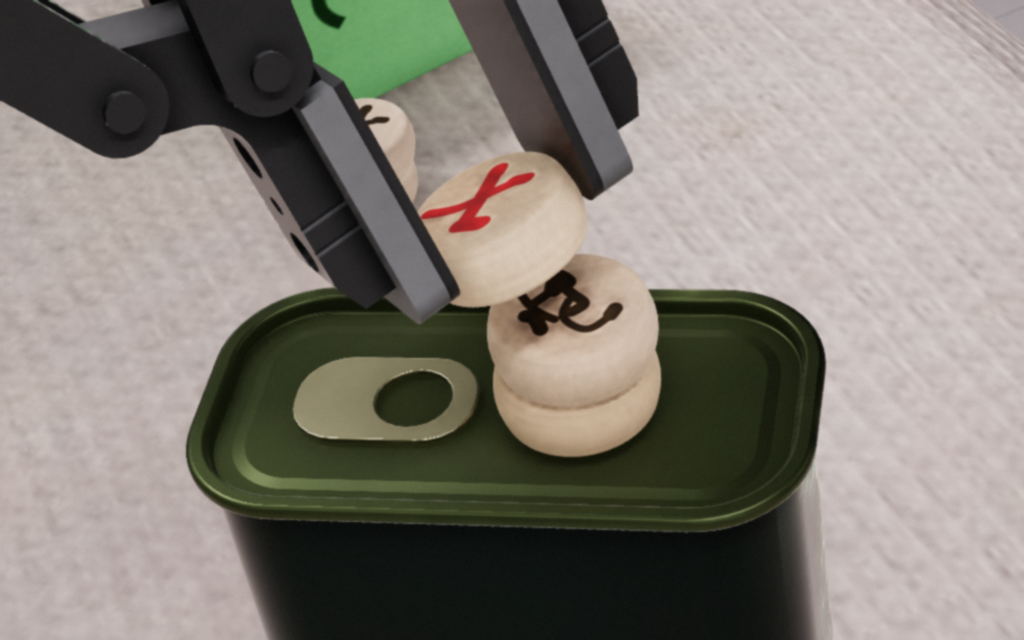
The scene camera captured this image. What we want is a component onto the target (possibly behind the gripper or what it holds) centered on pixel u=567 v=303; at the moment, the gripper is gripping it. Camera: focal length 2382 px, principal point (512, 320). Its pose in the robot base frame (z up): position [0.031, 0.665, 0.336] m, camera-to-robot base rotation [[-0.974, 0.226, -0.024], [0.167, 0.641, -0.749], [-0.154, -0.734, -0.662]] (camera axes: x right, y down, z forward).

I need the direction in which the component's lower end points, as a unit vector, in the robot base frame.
[-0.25, 0.18, -0.95]
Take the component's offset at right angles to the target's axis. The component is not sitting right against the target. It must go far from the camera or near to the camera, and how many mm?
Far from the camera, by 3 mm.
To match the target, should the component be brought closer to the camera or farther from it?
Farther
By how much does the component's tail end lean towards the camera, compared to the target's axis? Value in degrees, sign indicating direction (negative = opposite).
-9.8
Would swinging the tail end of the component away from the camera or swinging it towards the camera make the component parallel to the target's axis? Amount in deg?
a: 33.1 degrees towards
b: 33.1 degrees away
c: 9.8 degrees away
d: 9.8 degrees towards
d
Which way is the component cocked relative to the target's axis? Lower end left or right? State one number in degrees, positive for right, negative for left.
14.8
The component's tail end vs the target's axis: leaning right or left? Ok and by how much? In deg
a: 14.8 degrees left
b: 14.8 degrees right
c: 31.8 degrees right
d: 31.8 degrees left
a
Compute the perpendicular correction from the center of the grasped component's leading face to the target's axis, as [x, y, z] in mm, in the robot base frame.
[-6.4, -2.6, 0.0]
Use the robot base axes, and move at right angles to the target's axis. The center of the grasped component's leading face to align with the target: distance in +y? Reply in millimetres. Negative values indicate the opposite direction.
-3
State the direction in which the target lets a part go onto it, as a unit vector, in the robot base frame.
[0.00, 0.00, -1.00]
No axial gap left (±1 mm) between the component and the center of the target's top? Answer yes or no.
no
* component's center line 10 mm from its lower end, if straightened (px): (502, 201)
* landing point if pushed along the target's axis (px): (527, 325)
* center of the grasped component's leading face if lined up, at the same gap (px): (554, 234)
